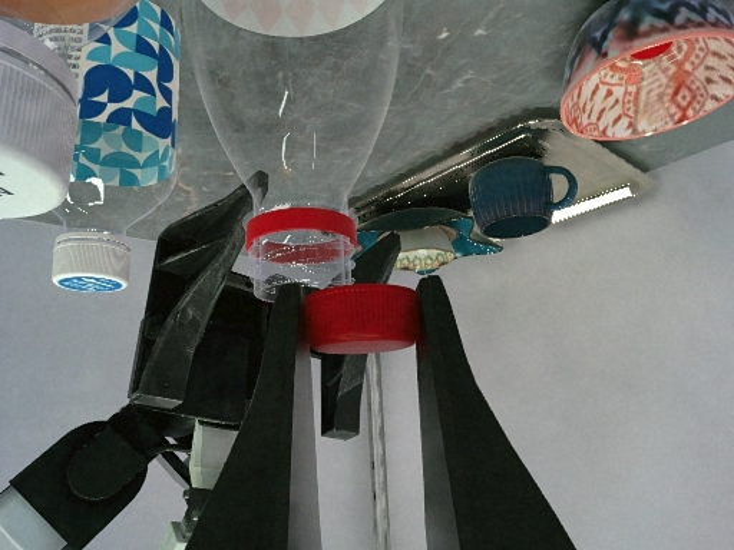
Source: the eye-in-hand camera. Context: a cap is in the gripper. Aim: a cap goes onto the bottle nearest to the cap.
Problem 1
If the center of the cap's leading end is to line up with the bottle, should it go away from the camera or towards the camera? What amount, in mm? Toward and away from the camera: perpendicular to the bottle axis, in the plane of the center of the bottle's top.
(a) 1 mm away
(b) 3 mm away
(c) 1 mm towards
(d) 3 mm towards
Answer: d
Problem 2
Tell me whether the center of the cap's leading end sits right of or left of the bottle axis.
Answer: right
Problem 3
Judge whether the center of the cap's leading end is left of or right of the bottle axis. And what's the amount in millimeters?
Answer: right, 15 mm
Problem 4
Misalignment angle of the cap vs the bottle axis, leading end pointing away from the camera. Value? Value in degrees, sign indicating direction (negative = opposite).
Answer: 0
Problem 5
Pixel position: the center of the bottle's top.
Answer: (303, 293)
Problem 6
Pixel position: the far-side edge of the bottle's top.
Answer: (306, 304)
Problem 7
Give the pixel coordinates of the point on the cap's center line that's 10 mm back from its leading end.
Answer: (363, 336)
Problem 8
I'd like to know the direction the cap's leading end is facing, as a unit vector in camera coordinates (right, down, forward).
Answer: [-0.05, -0.96, 0.27]
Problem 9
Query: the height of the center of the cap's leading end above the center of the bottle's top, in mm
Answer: 1 mm
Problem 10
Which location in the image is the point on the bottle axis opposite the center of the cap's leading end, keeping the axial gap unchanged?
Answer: (303, 297)
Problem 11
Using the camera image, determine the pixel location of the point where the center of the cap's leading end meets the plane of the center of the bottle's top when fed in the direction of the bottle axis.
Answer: (361, 293)
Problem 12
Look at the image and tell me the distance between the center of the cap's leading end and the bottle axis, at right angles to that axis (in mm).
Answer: 15 mm
